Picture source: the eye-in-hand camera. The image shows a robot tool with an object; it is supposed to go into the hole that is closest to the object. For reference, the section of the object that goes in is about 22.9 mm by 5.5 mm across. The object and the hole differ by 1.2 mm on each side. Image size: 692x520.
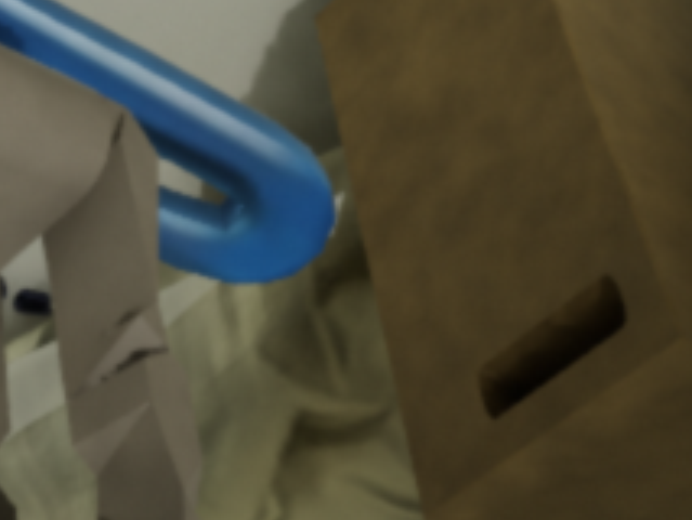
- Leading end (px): (317, 244)
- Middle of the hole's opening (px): (549, 347)
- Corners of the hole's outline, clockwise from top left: (475, 371), (611, 269), (630, 322), (488, 424)
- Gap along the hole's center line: 34 mm
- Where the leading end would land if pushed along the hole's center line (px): (534, 338)
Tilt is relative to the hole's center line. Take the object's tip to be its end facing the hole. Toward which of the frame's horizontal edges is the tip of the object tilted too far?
Toward the bottom edge
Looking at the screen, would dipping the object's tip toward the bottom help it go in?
No
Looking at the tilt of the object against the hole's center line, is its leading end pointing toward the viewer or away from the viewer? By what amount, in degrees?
2 degrees toward
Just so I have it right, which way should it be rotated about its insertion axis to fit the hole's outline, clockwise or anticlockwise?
Clockwise
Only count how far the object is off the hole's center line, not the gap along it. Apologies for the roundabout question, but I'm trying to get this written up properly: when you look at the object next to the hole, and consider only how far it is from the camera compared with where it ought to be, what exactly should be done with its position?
Move it closer to the camera
